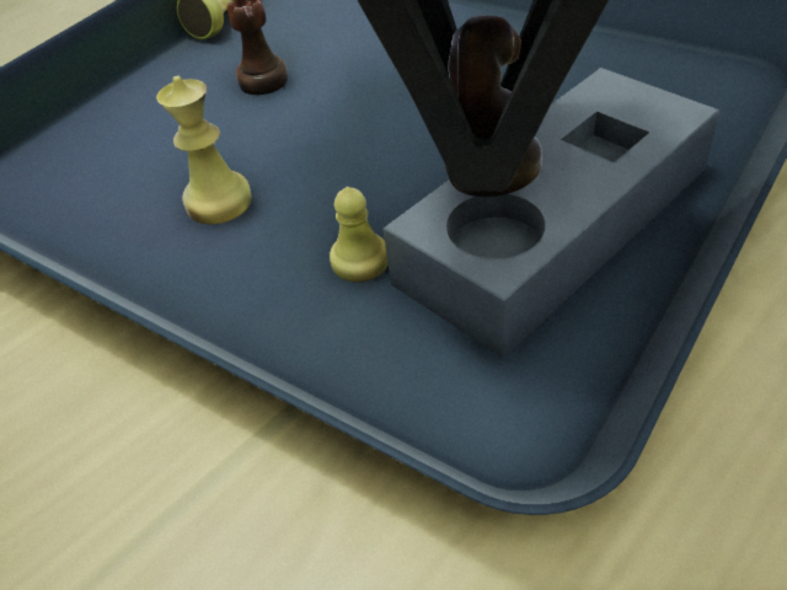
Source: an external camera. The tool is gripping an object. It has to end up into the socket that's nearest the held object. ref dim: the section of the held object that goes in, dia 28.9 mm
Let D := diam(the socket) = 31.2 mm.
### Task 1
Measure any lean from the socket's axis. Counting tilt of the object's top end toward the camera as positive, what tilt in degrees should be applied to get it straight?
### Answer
5°

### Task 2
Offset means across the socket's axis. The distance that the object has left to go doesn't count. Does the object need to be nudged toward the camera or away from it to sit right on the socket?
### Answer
Toward it

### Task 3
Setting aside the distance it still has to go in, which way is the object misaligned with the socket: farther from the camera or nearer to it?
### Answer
Farther

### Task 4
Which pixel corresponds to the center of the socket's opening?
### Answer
(495, 224)

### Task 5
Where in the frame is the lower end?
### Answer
(495, 171)

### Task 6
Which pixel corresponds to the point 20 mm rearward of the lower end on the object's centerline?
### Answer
(486, 112)

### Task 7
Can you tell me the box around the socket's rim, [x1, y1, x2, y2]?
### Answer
[446, 193, 545, 258]

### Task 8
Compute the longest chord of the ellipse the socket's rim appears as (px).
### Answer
99

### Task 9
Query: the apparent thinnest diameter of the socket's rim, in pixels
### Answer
65

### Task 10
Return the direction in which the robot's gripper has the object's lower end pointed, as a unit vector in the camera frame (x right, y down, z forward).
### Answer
[0.22, 0.74, 0.64]

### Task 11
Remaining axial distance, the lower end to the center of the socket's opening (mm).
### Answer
18.8 mm

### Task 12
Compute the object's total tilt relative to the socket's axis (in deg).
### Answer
9
